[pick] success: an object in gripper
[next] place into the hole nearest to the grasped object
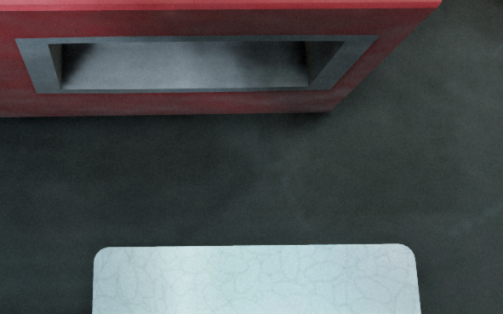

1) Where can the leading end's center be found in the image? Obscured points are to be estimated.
[249, 254]
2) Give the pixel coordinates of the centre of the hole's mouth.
[191, 67]
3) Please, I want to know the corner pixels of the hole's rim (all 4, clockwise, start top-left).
[47, 43], [346, 40], [308, 86], [61, 90]
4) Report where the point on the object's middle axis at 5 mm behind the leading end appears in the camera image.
[250, 294]
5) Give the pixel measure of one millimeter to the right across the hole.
6.8
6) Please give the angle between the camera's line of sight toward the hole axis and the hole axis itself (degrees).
73°
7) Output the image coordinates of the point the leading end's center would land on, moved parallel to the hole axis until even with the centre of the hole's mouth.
[238, 57]
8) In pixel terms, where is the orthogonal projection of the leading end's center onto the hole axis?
[198, 257]
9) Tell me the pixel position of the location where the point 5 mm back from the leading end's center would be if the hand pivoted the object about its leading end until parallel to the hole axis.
[251, 294]
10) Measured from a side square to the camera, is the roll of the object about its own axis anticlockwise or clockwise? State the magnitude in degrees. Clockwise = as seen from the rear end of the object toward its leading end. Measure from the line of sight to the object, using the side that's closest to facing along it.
clockwise, 2°
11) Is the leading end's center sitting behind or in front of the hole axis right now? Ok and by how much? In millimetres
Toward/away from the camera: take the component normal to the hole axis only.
in front, 3.6 mm
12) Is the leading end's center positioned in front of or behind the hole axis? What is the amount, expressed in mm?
in front, 3.6 mm
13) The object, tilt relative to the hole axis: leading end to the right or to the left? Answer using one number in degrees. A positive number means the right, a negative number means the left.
1
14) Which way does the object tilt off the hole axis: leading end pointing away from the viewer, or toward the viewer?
away
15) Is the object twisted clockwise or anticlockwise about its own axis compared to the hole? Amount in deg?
anticlockwise, 6°
